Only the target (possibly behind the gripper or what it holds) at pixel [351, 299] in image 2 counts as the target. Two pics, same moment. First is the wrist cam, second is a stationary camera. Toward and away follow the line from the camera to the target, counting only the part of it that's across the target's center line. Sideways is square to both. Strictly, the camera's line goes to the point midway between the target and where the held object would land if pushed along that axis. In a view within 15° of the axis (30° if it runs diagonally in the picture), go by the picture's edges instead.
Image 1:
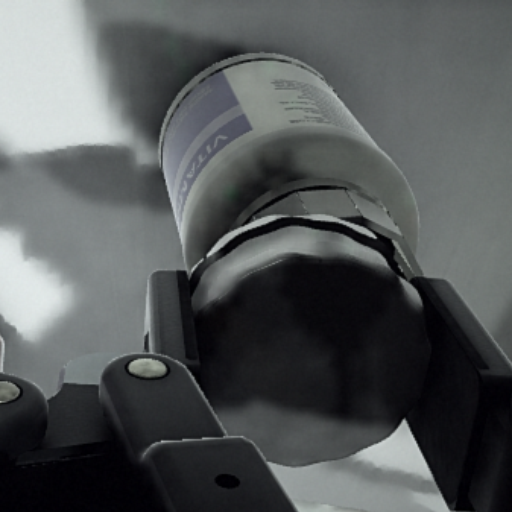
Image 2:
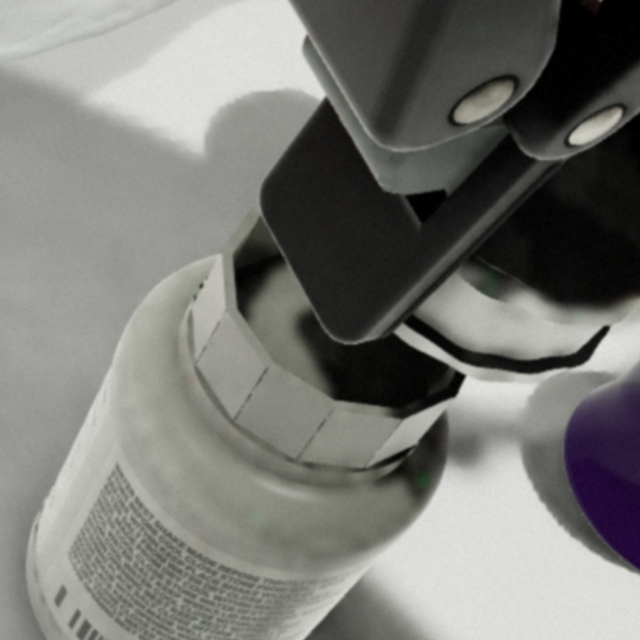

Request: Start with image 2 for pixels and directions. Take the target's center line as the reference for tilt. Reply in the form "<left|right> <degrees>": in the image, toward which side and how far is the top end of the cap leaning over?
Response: right 5
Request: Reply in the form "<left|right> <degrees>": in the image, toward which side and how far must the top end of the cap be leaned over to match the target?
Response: left 5
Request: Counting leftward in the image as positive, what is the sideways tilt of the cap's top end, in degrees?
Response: -5°
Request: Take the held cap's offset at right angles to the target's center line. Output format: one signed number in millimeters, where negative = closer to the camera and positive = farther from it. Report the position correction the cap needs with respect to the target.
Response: -7.3
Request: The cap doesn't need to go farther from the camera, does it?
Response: No, it doesn't.
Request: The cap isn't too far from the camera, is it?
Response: Yes, it is.
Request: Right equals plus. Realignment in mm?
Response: -6.7 mm
